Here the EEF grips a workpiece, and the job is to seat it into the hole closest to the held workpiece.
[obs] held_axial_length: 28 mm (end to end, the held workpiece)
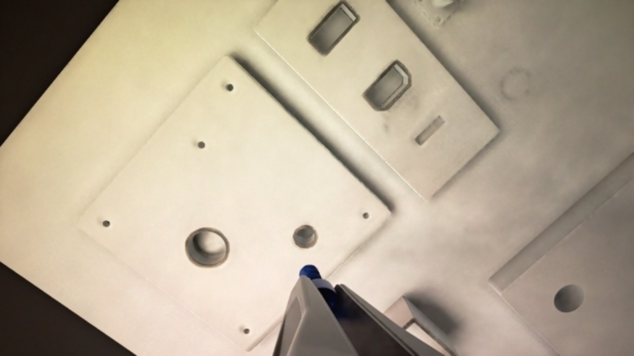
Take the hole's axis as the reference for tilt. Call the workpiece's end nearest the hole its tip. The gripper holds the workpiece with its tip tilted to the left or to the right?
The tip is tilted to the left.
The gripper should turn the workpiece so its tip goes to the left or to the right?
So the tip goes to the right.
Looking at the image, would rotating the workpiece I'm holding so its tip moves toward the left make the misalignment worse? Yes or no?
Yes
